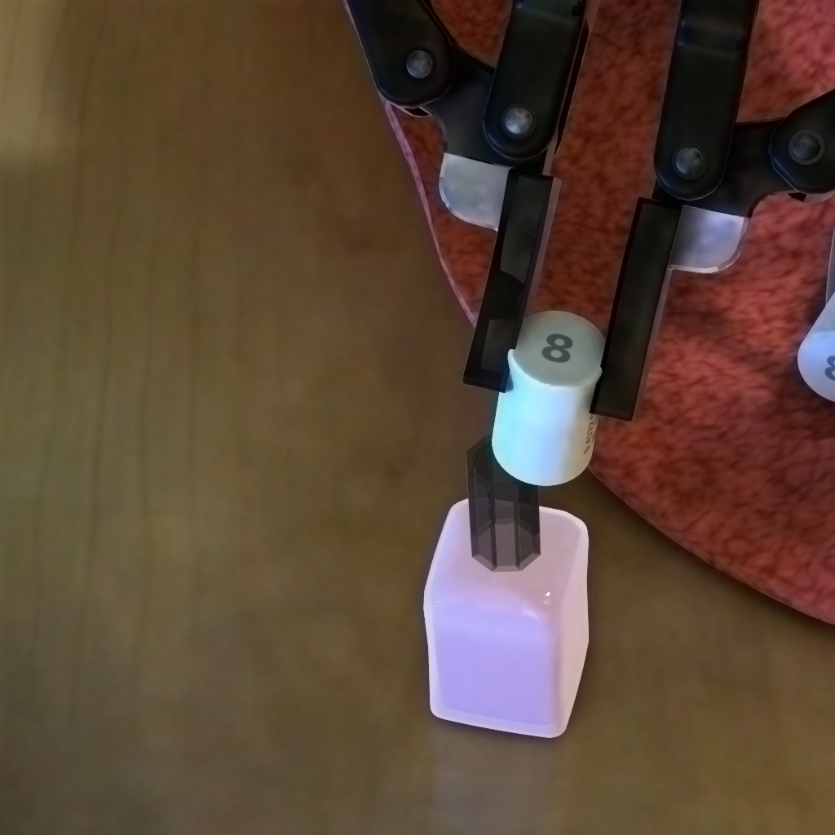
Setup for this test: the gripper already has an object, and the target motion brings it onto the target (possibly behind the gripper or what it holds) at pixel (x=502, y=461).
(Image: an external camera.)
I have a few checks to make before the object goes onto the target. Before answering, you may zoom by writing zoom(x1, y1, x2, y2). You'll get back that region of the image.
zoom(370, 310, 620, 560)
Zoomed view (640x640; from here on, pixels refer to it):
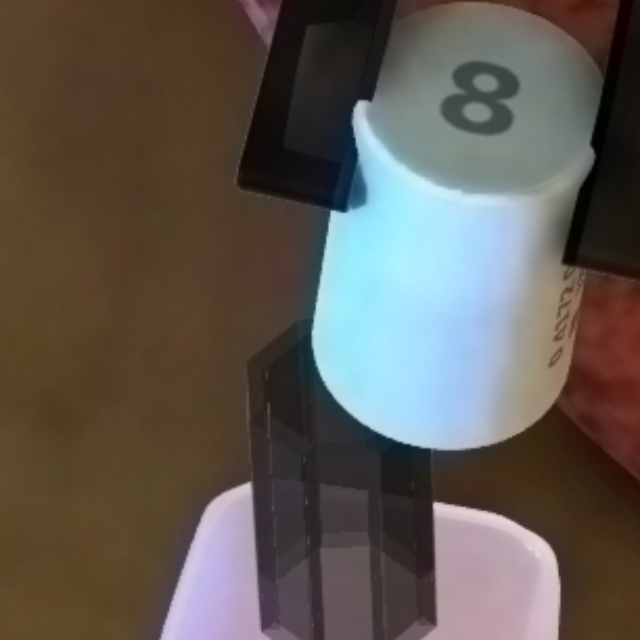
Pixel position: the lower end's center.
(441, 346)
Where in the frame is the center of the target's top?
(338, 386)
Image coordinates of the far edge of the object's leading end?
(438, 243)
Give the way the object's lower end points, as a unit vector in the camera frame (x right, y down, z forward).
[-0.06, 0.60, 0.80]
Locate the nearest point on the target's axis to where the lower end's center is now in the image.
(336, 325)
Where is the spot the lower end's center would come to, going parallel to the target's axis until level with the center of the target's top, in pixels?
(442, 407)
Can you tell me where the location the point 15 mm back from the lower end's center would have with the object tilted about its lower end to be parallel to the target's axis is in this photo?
(438, 199)
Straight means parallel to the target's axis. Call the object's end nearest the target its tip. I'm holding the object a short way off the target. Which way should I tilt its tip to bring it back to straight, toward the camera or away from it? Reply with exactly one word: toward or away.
toward
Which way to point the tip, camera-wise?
Toward the camera.
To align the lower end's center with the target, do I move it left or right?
left
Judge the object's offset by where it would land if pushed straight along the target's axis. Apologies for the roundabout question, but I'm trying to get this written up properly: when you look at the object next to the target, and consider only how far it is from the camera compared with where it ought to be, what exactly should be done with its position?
Move it farther from the camera
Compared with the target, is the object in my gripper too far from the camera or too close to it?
It's too close to the camera.
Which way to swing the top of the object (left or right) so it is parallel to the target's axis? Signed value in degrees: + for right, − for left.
-6
